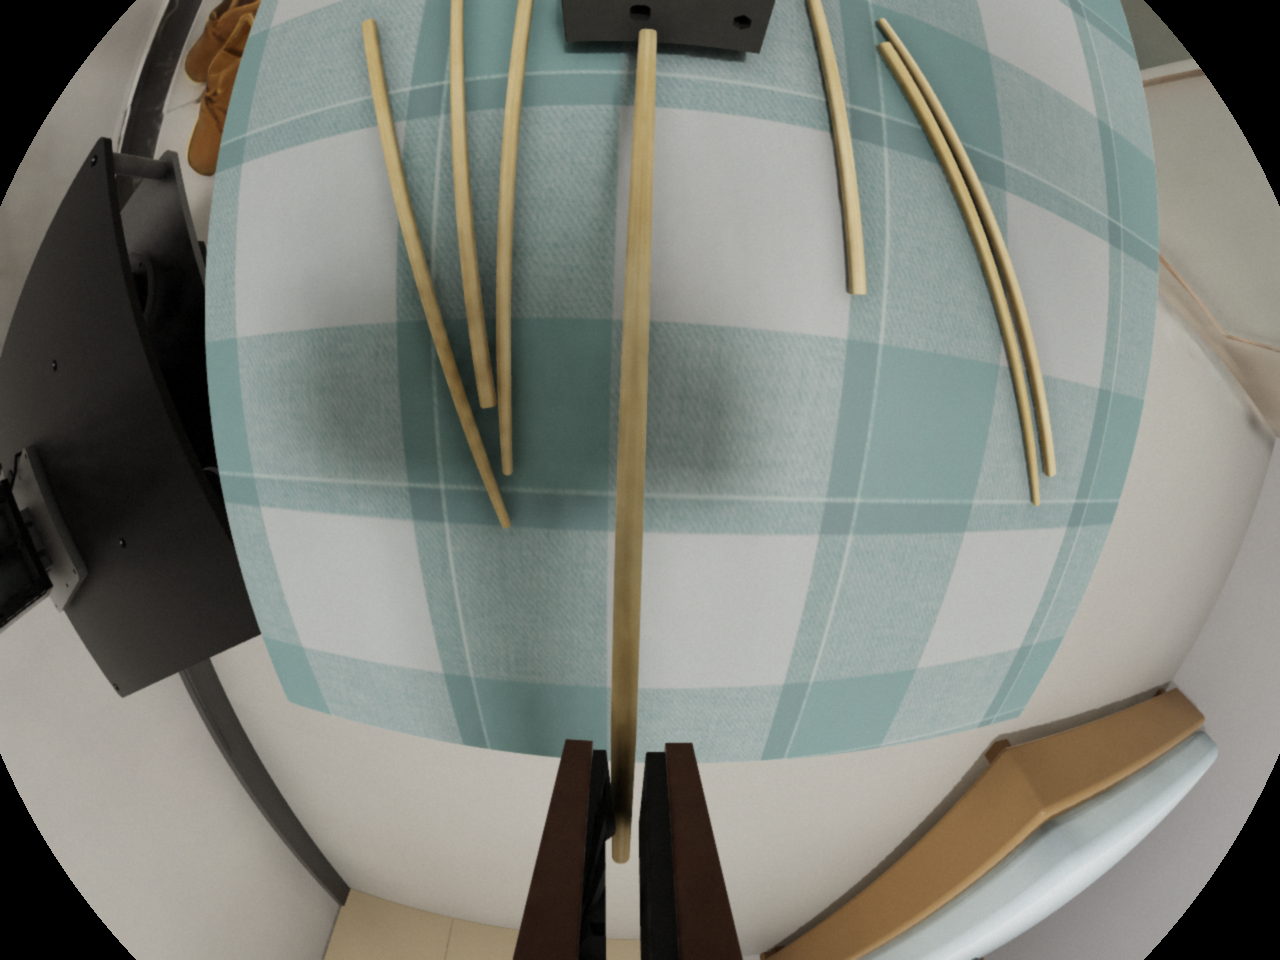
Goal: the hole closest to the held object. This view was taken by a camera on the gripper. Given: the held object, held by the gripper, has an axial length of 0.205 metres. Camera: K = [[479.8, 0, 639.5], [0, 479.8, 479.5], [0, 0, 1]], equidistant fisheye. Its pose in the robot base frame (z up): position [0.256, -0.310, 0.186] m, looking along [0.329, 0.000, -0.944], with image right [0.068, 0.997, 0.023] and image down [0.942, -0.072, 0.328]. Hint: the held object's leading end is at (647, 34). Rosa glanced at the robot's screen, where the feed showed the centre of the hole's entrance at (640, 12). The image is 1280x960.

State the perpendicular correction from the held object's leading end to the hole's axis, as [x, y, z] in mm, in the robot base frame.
[-2.3, -2.3, 4.8]
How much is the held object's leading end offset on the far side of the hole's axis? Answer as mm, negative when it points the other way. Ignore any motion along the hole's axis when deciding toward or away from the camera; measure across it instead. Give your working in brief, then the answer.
Leading end at (647, 34), hole at (640, 12)
Gap along the axis ≈ 5.3 mm
Pushed straight in, it lands at (648, 26)
Its miss has a component of 13.1 px to the far side
Scale that way ≈ 2.5 px/mm
Offset = 13.1 / 2.5 = 5.2 mm
Final answer: +5.2
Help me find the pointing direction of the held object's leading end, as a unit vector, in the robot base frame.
[-0.90, 0.10, -0.43]
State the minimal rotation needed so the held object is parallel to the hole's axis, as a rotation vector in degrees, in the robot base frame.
[0, 3, 0]
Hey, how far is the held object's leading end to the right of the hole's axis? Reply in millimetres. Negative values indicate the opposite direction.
+2.5
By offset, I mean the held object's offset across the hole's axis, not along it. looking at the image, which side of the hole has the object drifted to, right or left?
right
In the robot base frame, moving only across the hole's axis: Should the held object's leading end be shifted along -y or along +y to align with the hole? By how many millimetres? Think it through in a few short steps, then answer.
Move right ≈ -2.5 mm, along [0.11, 0.99, 0.00]
Move to the far side ≈ -5.2 mm, along [0.39, -0.04, -0.92]
y: -2.5 × 0.99 + -5.2 × -0.04 = -2.3 mm
Final answer: -y, 2.3 mm
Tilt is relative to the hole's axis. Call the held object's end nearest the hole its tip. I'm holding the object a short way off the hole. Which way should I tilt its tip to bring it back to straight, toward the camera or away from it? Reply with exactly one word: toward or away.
toward
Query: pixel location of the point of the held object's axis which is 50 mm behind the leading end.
(643, 136)
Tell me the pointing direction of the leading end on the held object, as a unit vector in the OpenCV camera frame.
[0.03, -0.99, 0.11]
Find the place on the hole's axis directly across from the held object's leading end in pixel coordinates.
(639, 21)
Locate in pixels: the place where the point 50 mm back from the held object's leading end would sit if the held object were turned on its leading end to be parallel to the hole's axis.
(643, 142)
